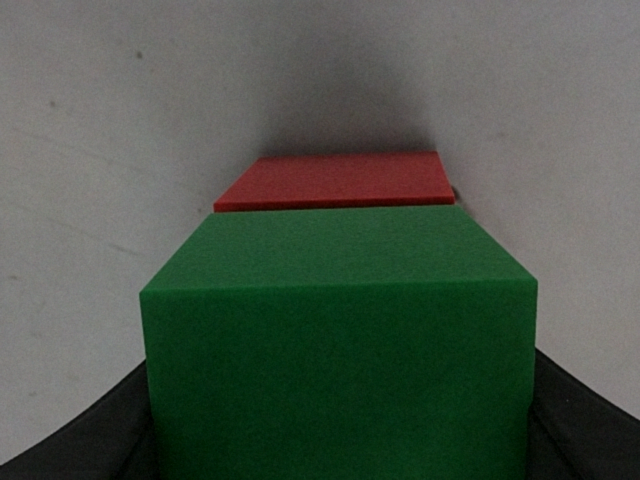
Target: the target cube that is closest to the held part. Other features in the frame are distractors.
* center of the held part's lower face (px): (337, 325)
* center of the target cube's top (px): (336, 311)
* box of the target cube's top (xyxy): [210, 195, 456, 412]
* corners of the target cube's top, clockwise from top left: (210, 202), (456, 195), (454, 412), (234, 410)
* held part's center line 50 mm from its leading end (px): (342, 464)
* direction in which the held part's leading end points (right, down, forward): [0.01, -0.24, 0.97]
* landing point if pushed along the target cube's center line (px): (339, 314)
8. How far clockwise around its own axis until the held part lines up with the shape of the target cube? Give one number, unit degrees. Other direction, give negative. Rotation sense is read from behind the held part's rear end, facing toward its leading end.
-1
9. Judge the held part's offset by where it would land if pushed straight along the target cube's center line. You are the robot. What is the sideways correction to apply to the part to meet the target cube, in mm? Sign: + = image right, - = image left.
-1 mm
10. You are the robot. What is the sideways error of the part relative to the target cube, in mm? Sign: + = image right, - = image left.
+1 mm
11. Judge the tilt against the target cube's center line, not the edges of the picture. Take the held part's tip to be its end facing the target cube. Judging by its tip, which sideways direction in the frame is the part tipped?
Left
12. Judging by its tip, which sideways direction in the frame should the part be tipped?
Right
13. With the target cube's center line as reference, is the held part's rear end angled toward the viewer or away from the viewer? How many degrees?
toward, 5°
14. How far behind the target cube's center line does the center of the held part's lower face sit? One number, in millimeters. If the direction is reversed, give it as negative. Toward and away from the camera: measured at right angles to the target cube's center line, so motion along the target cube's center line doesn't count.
1
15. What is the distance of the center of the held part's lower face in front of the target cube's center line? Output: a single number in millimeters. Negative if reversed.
-1
